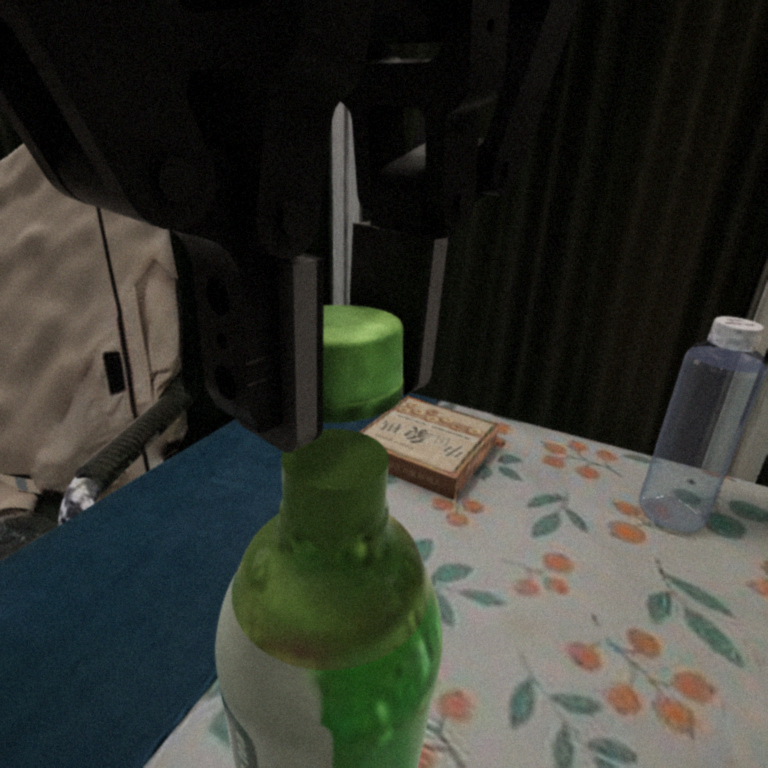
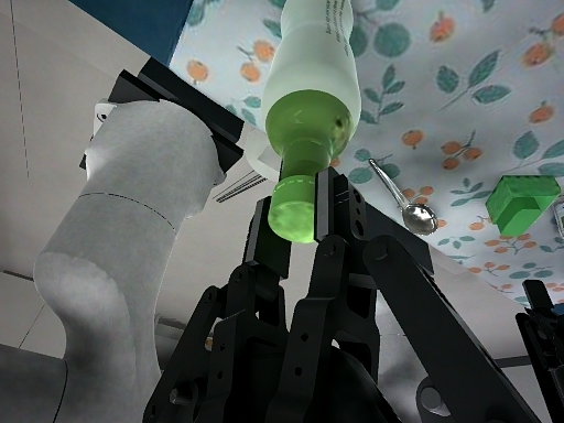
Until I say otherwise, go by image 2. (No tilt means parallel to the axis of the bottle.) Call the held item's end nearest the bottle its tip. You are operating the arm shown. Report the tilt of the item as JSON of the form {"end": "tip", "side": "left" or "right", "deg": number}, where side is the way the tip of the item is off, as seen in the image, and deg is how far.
{"end": "tip", "side": "right", "deg": 2.2}
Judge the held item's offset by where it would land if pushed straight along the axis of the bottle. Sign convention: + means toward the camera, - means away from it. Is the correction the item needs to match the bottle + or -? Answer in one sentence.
The correction is -.
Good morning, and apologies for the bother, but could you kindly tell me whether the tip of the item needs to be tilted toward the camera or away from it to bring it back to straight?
Toward
